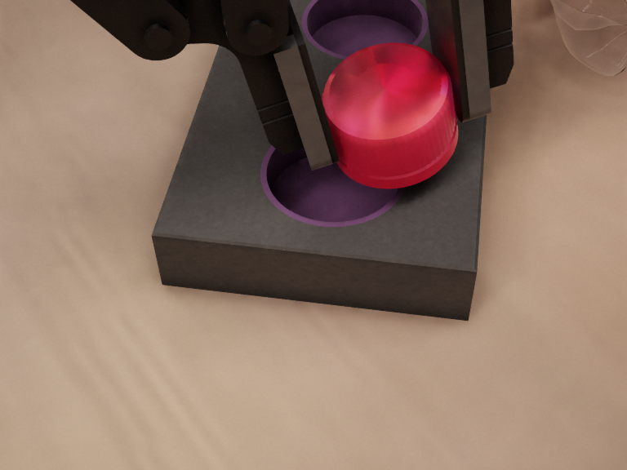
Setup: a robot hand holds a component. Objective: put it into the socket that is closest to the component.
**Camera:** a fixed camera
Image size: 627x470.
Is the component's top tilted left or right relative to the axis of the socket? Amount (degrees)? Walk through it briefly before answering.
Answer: Leading end at (394, 137)
10 mm back along its center line: (389, 109)
If it were straight, that would be at (396, 105)
The difference has a component of 7.5 px left
At about 4.39 px/mm, that's 7.5 / 4.39 = 1.7 mm
Its top leans asin(1.7 / 10) = 10° that way, so its leading end points right
Answer: 10° left
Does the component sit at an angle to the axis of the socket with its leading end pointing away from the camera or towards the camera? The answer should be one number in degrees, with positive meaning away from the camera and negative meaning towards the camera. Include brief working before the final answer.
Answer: If it were straight, the component would be seen about 47° from end-on
It's seen about 40° from end-on
Its top leans 47 - 40 = 7° towards the camera, so its leading end points away from the camera
Answer: 7
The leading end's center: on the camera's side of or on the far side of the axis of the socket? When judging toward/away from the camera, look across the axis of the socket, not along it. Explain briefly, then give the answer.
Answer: Leading end at (394, 137), socket at (334, 170)
Gap along the axis ≈ 8.7 mm
Pushed straight in, it lands at (393, 163)
Its miss has a component of 9.0 px away from the camera
Scale that way ≈ 2.92 px/mm
Offset = 9.0 / 2.92 = 3.1 mm
Answer: far side
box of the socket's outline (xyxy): [266, 124, 401, 221]
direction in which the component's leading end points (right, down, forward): [0.19, 0.55, 0.82]
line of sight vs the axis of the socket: 45°
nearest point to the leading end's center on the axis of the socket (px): (334, 144)
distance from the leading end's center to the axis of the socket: 14.6 mm
